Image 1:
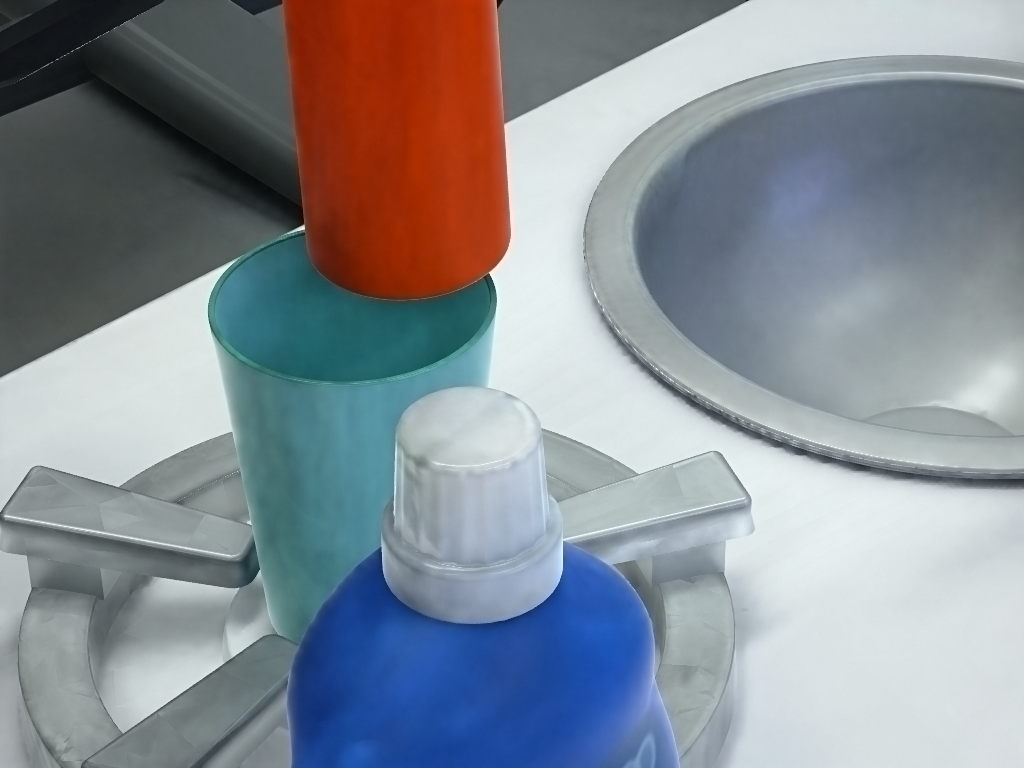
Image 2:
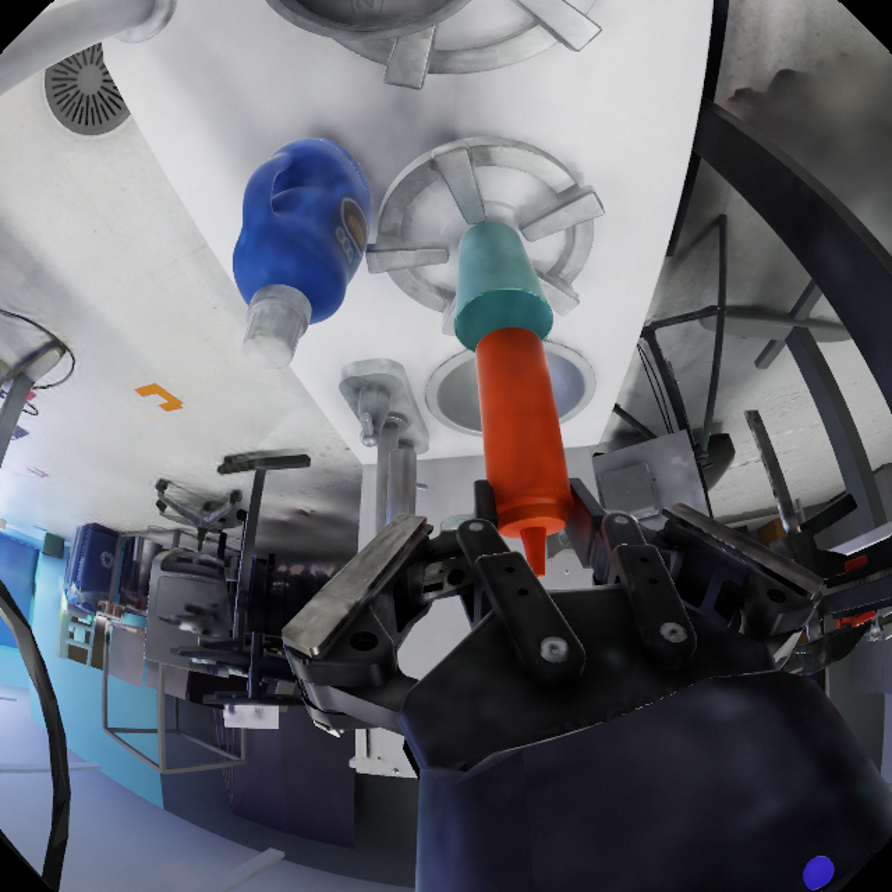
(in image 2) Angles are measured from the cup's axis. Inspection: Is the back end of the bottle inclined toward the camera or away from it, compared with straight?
The back end is inclined 2° toward the camera.

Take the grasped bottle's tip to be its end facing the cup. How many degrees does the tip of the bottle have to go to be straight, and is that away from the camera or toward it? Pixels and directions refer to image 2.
2°, toward the camera

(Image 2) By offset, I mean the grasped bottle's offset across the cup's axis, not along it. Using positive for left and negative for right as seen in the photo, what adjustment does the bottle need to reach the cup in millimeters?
+0.7 mm

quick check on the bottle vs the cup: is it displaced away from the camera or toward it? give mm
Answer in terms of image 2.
away from the camera, 14.8 mm

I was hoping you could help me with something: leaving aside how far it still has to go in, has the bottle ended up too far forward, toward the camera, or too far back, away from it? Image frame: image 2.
back

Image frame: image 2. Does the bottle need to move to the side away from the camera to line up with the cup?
No
